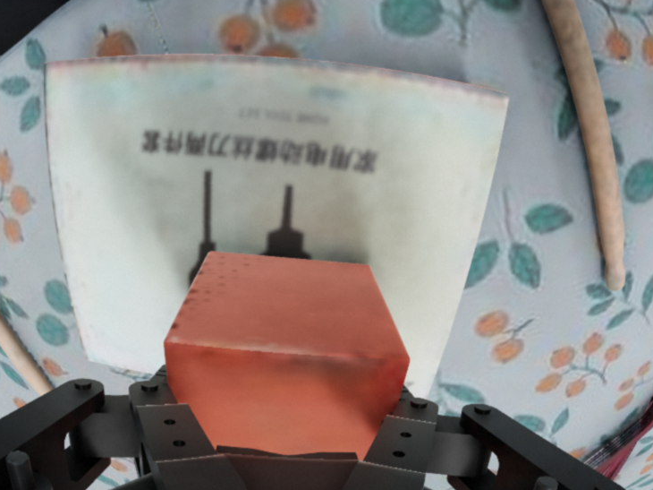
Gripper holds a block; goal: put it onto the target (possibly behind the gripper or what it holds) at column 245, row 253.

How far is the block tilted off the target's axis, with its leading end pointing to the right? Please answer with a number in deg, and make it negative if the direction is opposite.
-4
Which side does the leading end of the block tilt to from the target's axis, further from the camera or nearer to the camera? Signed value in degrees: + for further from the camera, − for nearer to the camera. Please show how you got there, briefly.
If it were straight, the block would be seen about 37° from end-on
It's seen about 32° from end-on
Its back end leans 37 - 32 = 5° nearer to the camera, so its leading end points further from the camera
Answer: 5
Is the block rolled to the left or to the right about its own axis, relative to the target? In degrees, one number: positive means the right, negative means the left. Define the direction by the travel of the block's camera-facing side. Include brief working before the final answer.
Across its leading end, its midline runs from (208, 320) to (358, 332)
Matched to the target, that would run from (208, 321) to (358, 331)
So it's rolled about 1° to the right
Answer: 1
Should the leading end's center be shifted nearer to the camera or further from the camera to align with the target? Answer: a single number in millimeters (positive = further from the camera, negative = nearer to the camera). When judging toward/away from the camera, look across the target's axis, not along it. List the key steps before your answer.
Leading end at (283, 327), target at (245, 253)
Gap along the axis ≈ 9.0 mm
Pushed straight on, it lands at (285, 316)
Its miss has a component of 48.5 px further from the camera
Scale that way ≈ 1.9 px/mm
Offset = 48.5 / 1.9 = 25.5 mm
Answer: -25.5
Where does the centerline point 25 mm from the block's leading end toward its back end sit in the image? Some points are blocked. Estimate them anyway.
(282, 360)
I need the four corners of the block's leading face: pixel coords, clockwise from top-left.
(208, 249), (370, 263), (347, 389), (210, 379)
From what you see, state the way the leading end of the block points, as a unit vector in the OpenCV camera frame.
[-0.08, -0.37, 0.93]
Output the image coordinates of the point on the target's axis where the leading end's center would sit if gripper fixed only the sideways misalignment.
(240, 262)
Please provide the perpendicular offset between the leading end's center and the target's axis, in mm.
36.1
